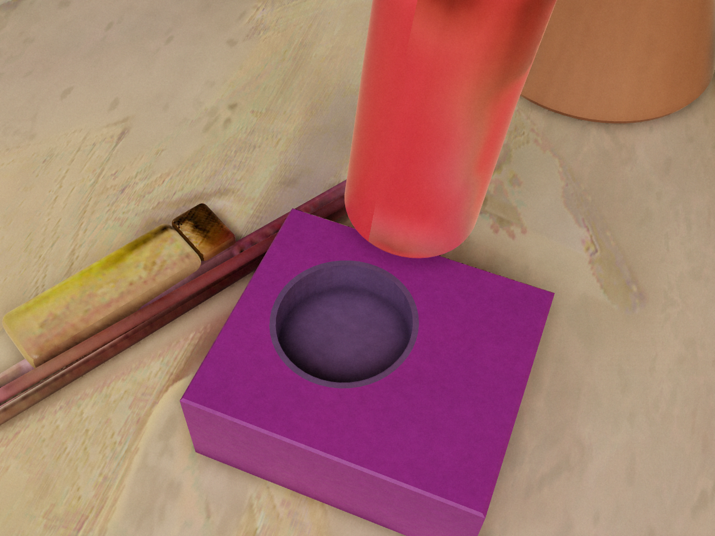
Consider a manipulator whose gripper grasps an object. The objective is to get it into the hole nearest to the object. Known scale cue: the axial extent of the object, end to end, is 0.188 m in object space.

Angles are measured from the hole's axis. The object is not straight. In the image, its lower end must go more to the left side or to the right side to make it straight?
right
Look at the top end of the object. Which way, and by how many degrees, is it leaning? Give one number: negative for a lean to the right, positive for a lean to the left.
-5°
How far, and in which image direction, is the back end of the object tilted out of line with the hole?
5° to the right
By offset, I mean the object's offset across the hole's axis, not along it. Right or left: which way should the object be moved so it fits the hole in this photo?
left
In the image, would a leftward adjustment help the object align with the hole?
Yes
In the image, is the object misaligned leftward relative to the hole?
No
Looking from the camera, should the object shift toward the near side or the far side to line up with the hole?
Near side
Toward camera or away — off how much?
24.0 mm away from the camera.
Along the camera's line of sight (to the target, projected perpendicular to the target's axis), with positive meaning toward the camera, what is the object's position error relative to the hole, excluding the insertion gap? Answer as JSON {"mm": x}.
{"mm": -24.0}
